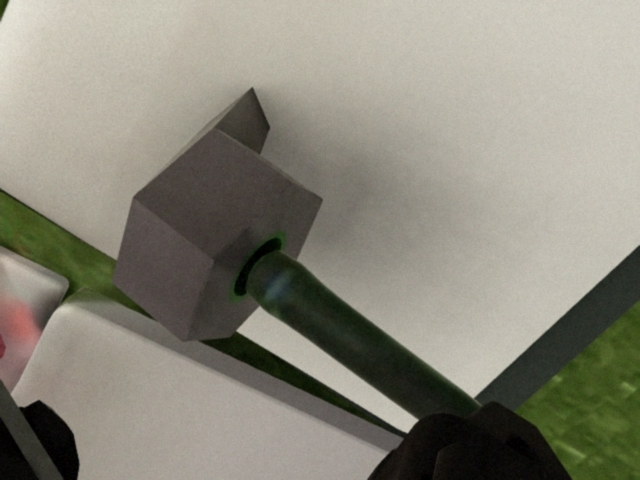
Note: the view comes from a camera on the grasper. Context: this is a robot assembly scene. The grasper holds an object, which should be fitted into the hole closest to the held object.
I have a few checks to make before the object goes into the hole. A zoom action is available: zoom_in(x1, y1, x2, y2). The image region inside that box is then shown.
zoom_in(170, 160, 450, 440)
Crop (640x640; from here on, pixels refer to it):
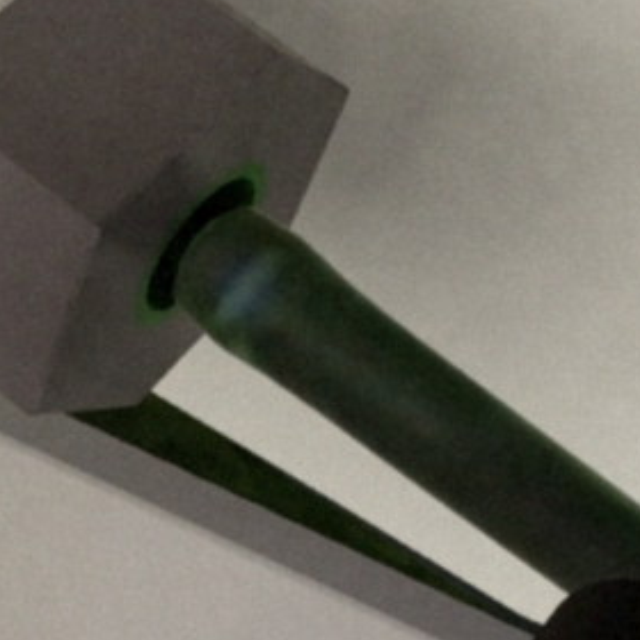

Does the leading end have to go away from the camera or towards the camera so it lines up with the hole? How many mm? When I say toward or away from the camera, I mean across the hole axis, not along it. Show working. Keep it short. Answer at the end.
Leading end at (201, 246), hole at (202, 244)
Gap along the axis ≈ 2.8 mm
Pushed straight in, it lands at (184, 233)
Its miss has a component of 20.4 px towards the camera
Scale that way ≈ 2.59 px/mm
Offset = 20.4 / 2.59 = 7.9 mm
=> Away, 7.9 mm
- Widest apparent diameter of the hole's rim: 165 px
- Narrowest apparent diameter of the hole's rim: 54 px
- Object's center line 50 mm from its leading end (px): (519, 488)
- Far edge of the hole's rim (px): (222, 260)
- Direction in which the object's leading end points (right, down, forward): [-0.78, -0.56, 0.27]
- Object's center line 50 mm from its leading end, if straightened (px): (519, 488)
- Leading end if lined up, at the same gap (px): (217, 256)
